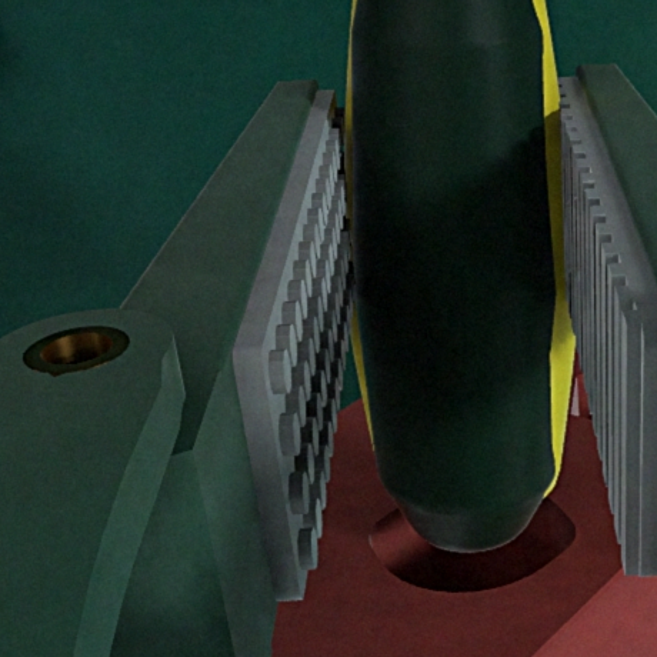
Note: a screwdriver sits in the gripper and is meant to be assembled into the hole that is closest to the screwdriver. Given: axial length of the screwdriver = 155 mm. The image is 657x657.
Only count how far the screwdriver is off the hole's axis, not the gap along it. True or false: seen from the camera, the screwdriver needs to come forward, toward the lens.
False

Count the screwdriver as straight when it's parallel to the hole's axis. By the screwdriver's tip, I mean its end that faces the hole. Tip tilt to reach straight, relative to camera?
2° away from the camera.

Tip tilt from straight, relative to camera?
2° toward the camera.

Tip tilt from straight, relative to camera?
2° toward the camera.

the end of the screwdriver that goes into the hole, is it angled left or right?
left

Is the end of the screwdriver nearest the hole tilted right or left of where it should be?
left

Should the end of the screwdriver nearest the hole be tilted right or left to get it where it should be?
right
